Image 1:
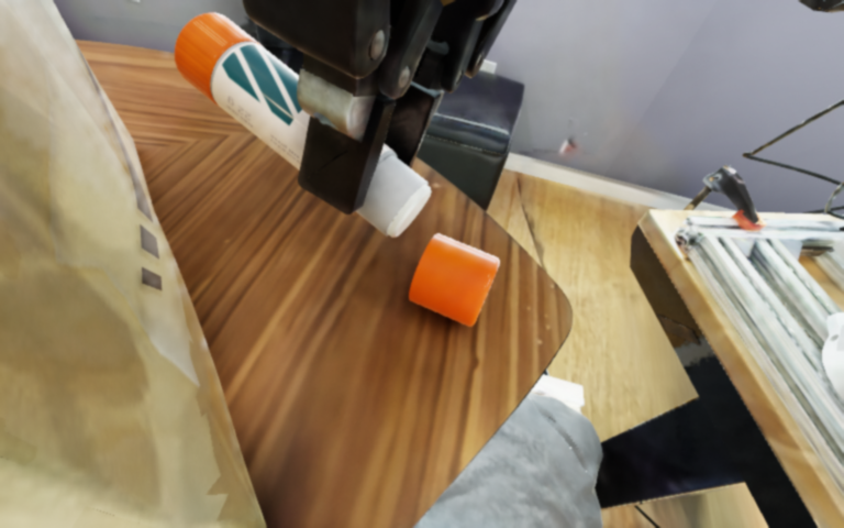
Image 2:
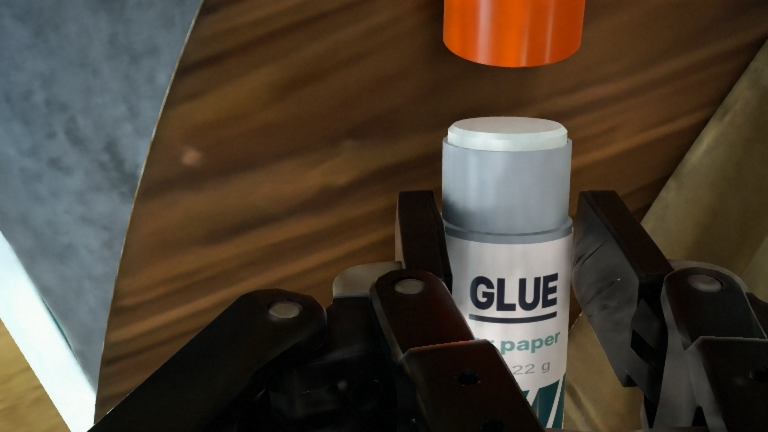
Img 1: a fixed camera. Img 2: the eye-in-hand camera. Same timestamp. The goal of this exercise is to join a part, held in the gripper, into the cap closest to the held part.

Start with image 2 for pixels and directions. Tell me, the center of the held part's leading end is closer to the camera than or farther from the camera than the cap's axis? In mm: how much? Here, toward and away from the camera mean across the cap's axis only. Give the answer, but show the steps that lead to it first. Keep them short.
Image 2: leading end at [507, 123], cap at [511, 40]
Image 1: leading end at [413, 215], cap at [424, 267]
Let g be the gap along the axis, d the offset away from image 2's camera, and s the offset to the right in image 2
s ≈ 0.2 mm
In image 2 it looks 15.5 mm out along the axis: 0.93 g - 0.37 d = 15.5
In image 1 it looks -16.0 mm across the axis (down is positive): 0.93 d + 0.38 s = -16.0
Solving: g = 9.8 mm, d = -17.3 mm
=> 17.3 mm closer

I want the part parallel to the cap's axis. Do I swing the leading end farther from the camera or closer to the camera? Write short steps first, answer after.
Leading end at [507, 123]
30 mm back along its center line: [503, 273]
If it were straight, that would be at [499, 252]
The difference has a component of 26.6 px closer to the camera
At about 2.89 px/mm, that's 26.6 / 2.89 = 9.2 mm
Its back end leans asin(9.2 / 30) = 18° that way, so its leading end points farther from the camera
=> closer

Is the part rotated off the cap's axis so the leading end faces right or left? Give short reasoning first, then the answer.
Leading end at [507, 123]
30 mm back along its center line: [503, 273]
If it were straight, that would be at [499, 252]
The difference has a component of 5.2 px right
At about 4.96 px/mm, that's 5.2 / 4.96 = 1.0 mm
Its back end leans asin(1.0 / 30) = 2° that way, so its leading end points left
=> left

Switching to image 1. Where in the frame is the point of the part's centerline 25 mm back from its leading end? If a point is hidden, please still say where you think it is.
[360, 172]

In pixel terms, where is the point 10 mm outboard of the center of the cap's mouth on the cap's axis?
[400, 257]

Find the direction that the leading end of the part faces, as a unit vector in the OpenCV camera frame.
[0.78, 0.62, -0.02]

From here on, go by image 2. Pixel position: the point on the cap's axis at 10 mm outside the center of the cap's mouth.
[508, 86]

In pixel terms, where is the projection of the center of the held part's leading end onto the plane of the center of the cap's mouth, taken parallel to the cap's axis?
[510, 75]

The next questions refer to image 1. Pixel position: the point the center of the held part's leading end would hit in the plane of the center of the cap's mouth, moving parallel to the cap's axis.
[438, 224]

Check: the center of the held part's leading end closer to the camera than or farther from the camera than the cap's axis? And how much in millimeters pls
5.7 mm closer

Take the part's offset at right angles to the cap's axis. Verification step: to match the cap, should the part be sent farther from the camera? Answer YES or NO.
YES

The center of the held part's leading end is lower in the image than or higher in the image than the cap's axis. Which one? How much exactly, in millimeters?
16.4 mm higher

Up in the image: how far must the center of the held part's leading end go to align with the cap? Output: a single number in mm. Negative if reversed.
-16.4
